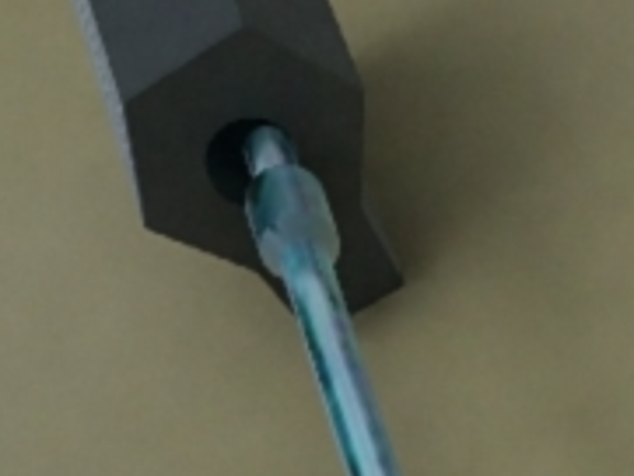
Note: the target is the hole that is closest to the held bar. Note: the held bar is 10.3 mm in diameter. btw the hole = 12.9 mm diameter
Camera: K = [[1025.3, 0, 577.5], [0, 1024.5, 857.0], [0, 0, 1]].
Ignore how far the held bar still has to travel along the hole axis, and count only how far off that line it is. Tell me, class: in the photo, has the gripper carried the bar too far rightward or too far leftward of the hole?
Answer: It has carried it too far rightward.

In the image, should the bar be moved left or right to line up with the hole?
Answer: Left

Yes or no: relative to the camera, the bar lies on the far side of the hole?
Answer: No

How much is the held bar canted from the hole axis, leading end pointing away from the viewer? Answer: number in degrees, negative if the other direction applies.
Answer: -1

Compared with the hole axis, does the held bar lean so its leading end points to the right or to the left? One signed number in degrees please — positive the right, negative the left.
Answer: 2

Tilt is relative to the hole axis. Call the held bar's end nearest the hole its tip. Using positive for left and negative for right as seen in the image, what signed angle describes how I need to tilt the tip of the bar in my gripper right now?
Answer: 2°
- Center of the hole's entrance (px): (253, 164)
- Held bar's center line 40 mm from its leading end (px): (344, 384)
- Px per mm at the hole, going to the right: 7.3
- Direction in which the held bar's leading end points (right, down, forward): [-0.32, -0.92, 0.24]
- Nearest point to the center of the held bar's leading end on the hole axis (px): (255, 170)
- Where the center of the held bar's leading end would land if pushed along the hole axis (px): (264, 137)
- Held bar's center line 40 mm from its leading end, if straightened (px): (352, 379)
